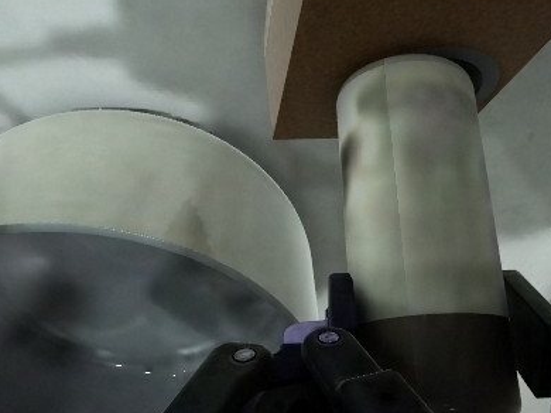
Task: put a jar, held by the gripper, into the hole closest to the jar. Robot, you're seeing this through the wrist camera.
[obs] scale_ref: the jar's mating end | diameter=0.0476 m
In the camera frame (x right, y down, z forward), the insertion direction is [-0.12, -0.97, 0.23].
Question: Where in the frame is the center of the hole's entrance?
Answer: (415, 95)
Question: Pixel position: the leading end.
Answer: (403, 92)
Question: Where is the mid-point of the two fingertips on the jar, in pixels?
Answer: (421, 295)
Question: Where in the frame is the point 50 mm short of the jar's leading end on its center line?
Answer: (414, 230)
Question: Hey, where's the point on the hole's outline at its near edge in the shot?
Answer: (410, 60)
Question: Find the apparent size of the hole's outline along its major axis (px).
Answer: 136 px
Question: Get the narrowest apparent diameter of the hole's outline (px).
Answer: 62 px
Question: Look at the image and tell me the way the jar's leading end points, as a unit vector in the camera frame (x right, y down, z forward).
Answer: [-0.03, -0.95, 0.30]
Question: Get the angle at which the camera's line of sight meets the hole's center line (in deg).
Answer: 64 degrees
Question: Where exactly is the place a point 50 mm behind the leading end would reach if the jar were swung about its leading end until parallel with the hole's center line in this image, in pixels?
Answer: (425, 232)
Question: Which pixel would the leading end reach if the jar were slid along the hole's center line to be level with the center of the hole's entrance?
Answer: (401, 84)
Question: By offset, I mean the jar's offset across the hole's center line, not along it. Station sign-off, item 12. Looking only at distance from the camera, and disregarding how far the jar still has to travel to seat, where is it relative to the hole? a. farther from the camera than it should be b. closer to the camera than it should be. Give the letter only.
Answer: b
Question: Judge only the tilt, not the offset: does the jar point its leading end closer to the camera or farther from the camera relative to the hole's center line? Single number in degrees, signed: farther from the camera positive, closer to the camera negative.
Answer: +5
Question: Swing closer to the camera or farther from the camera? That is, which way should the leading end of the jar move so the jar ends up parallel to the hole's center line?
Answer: closer
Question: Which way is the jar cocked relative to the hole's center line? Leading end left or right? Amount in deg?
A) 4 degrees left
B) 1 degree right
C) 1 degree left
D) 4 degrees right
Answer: D
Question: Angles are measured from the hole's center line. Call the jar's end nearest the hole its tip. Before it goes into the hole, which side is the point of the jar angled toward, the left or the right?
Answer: It's angled toward the right.
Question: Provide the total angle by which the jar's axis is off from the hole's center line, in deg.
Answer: 6 degrees
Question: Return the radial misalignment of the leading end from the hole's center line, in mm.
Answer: 11 mm
